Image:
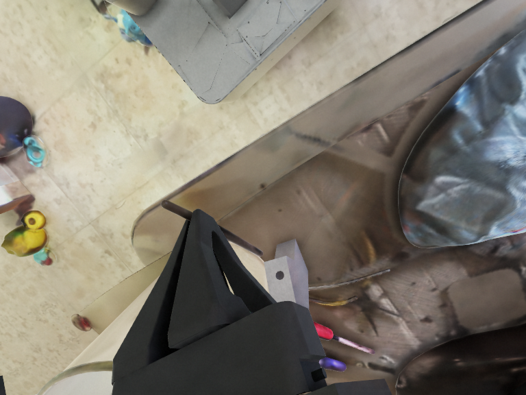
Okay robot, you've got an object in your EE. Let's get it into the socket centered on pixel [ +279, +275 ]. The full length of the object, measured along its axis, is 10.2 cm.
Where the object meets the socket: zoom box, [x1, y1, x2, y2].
[230, 220, 330, 320]
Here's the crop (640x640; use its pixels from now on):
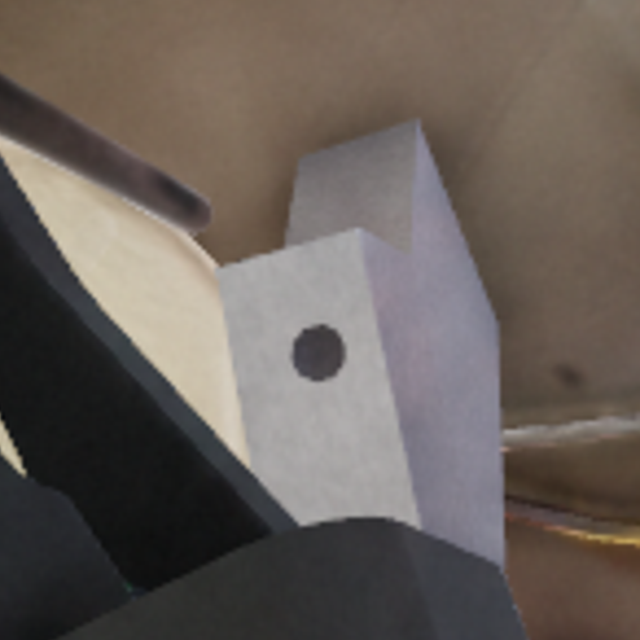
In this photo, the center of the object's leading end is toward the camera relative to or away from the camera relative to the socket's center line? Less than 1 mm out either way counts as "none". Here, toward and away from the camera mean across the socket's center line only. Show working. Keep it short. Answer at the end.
Leading end at x=202, y=218, socket at x=318, y=352
Gap along the axis ≈ 16.1 mm
Pushed straight in, it lands at x=253, y=242
Its miss has a component of 100.8 px away from the camera
Scale that way ≈ 7.37 px/mm
Offset = 100.8 / 7.37 = 13.7 mm
Answer: away
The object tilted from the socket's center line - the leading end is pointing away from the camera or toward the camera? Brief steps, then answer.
If it were straight, the object would be seen about 27° from end-on
It's seen about 32° from end-on
Its rear end leans 32 - 27 = 5° away from the camera, so its leading end points toward the camera
Answer: toward
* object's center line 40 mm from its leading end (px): x=17, y=122
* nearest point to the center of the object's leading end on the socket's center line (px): x=269, y=335
